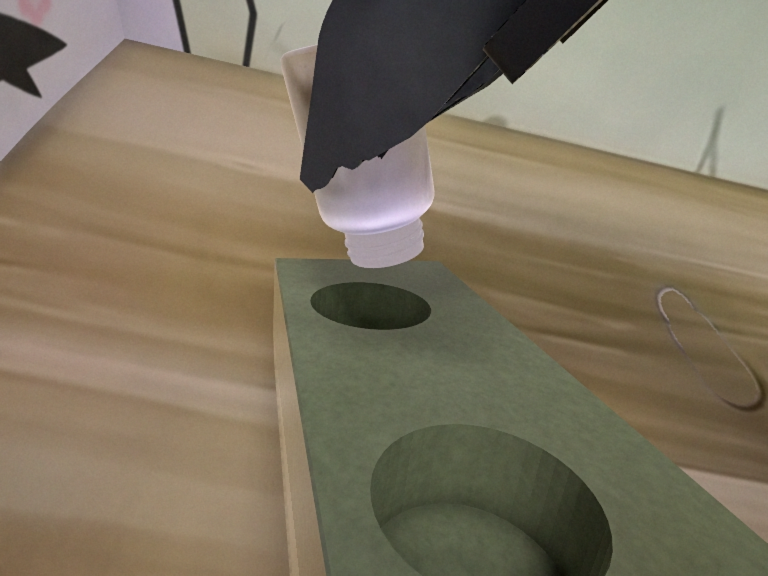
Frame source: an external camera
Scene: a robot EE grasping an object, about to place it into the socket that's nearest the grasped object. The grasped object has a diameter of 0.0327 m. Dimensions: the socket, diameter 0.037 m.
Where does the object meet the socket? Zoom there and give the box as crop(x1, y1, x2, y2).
crop(230, 100, 520, 390)
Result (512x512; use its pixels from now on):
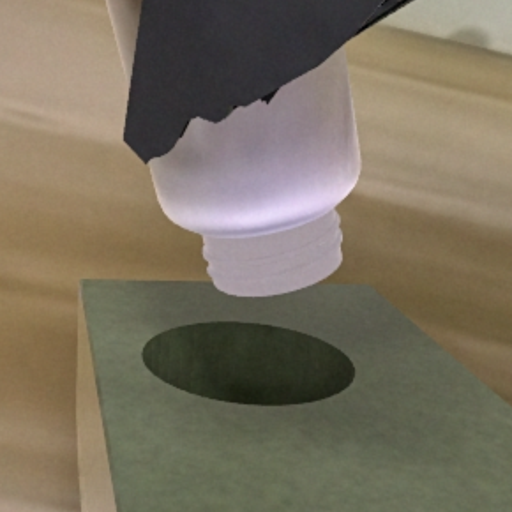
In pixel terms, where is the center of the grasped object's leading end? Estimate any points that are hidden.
(277, 267)
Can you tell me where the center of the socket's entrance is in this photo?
(249, 358)
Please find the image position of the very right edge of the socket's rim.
(355, 369)
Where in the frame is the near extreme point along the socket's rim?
(243, 404)
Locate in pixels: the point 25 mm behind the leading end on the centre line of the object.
(247, 119)
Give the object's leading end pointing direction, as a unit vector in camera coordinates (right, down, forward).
[0.19, 0.88, 0.45]
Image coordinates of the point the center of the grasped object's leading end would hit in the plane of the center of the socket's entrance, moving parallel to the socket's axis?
(267, 360)
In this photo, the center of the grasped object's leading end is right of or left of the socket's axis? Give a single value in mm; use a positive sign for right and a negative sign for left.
3.1
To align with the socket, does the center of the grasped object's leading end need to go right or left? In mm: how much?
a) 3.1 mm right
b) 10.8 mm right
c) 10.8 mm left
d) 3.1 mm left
d
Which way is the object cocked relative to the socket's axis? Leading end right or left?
right
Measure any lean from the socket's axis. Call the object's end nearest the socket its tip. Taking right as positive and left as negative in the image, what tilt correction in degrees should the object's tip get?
-16°
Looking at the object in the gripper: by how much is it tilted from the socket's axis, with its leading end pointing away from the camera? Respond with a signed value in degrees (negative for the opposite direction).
7
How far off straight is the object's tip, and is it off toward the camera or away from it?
7°, away from the camera
